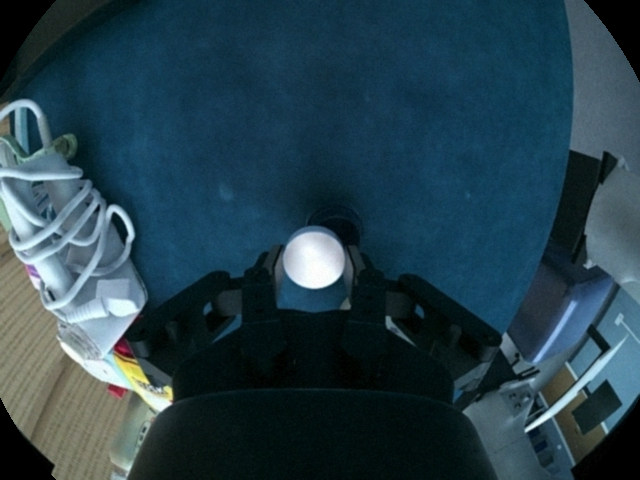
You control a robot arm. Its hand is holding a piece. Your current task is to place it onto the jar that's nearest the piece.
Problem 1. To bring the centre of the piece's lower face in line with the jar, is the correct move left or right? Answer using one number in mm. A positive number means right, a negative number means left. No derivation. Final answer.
15
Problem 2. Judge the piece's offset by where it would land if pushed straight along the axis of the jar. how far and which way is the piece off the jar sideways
15 mm left
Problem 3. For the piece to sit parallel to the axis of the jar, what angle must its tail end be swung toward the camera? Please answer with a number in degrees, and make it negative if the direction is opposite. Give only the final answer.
-8
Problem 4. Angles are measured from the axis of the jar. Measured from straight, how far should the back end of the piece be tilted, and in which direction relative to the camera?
8°, away from the camera
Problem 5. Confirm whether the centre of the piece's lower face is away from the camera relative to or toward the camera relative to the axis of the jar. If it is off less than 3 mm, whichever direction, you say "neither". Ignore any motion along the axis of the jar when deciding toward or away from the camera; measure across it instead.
away
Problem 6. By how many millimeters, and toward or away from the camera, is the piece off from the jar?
8 mm away from the camera.
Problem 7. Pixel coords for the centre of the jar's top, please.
[336, 240]
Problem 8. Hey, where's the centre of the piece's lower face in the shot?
[314, 254]
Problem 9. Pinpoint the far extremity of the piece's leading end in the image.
[317, 280]
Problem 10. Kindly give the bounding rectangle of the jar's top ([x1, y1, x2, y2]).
[309, 215, 362, 262]
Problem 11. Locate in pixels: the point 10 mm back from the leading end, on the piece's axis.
[314, 260]
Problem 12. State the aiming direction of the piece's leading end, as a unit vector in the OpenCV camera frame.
[-0.01, -0.33, 0.94]
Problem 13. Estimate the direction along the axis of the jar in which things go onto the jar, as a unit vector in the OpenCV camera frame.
[-0.02, -0.46, 0.89]
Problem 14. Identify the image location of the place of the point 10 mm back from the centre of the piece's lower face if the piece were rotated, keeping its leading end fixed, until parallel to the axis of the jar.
[314, 262]
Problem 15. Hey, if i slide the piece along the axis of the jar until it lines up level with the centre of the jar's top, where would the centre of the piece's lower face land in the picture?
[314, 251]
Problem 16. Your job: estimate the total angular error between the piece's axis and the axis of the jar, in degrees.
8 degrees
